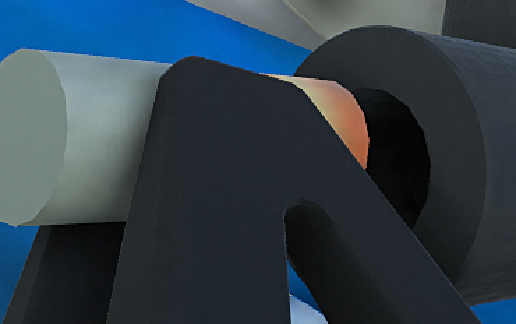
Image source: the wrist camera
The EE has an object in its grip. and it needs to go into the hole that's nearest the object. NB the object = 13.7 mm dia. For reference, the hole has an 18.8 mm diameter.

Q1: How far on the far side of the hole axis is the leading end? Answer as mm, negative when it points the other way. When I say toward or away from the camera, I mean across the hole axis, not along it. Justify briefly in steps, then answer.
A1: Leading end at (318, 144), hole at (364, 168)
Gap along the axis ≈ 12.1 mm
Pushed straight in, it lands at (388, 147)
Its miss has a component of 23.5 px toward the camera
Scale that way ≈ 6.66 px/mm
Offset = 23.5 / 6.66 = 3.5 mm
Answer: -3.5

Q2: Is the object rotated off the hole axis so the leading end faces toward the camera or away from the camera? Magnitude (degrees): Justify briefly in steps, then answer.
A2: Leading end at (318, 144)
30 mm back along its center line: (77, 137)
If it were straight, that would be at (77, 135)
The difference has a component of 0.2 px toward the camera
At about 6.8 px/mm, that's 0.2 / 6.8 = 0.0 mm
Its back end leans asin(0.0 / 30) = 0° that way
Answer: 0°
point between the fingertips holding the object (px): (180, 119)
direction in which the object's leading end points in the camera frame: [0.67, 0.14, 0.73]
